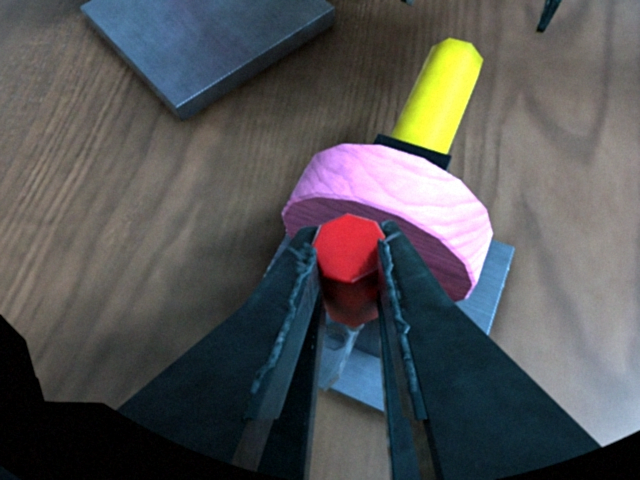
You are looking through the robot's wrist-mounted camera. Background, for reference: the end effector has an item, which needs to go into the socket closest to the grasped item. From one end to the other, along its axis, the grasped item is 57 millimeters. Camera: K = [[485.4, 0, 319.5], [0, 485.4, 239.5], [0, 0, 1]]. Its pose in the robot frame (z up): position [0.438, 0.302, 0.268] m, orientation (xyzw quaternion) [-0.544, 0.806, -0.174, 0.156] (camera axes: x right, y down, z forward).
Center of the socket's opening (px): [334, 335]
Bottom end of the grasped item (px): [354, 328]
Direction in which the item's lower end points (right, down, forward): [0.08, 0.45, 0.89]
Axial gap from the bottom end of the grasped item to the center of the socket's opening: 6.5 mm
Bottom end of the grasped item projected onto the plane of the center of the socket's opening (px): [354, 334]
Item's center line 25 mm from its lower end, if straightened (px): [354, 300]

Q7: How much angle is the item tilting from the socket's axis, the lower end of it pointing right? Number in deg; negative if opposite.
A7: 1

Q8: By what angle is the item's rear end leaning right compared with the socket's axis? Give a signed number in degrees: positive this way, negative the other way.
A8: -1

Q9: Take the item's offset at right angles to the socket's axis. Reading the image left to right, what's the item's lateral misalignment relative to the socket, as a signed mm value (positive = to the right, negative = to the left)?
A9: +6.4 mm

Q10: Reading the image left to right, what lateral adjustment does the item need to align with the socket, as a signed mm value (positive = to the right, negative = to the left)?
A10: -6.4 mm

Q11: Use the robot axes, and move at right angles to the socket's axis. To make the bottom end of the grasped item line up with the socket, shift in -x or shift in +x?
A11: +x

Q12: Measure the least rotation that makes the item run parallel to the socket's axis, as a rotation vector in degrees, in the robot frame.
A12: [1, 0, 0]
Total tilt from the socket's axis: 1 deg
